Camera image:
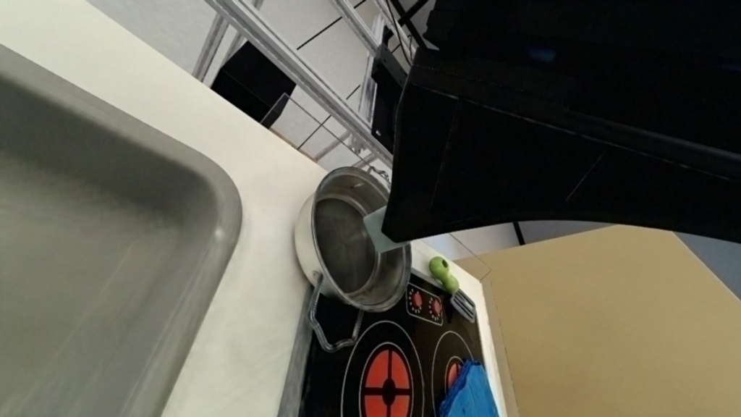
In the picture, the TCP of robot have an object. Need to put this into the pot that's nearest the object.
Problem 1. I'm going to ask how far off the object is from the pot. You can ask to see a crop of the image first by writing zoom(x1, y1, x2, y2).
zoom(200, 107, 510, 417)
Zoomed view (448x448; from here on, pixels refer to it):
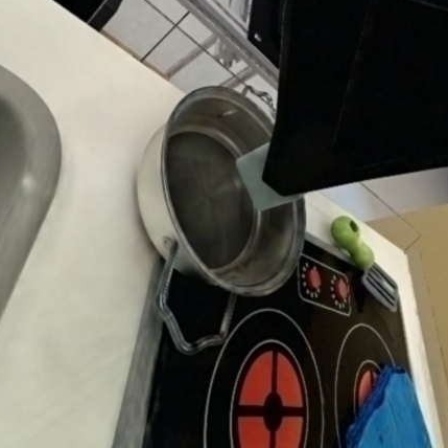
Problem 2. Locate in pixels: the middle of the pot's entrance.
(248, 182)
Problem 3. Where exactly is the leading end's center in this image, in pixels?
(260, 178)
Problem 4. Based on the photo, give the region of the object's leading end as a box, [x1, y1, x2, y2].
[231, 146, 286, 213]
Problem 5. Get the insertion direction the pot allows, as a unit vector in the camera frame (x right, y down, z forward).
[-0.73, 0.34, 0.59]
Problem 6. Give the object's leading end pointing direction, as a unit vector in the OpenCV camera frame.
[-0.65, 0.35, 0.67]
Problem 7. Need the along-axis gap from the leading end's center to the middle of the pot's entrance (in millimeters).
12.6
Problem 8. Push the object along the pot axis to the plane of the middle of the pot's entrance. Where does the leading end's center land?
(240, 185)
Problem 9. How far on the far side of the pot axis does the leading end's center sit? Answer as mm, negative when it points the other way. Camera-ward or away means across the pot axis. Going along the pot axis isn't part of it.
-6.6
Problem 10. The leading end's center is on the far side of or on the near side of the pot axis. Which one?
near side
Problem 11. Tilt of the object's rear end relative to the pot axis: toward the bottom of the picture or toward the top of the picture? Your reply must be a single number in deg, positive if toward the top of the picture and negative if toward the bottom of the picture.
2
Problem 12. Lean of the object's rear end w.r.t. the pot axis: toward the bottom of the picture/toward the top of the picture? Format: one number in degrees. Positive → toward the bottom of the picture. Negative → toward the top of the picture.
-2
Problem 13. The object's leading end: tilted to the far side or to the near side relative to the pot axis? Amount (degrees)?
7° to the far side
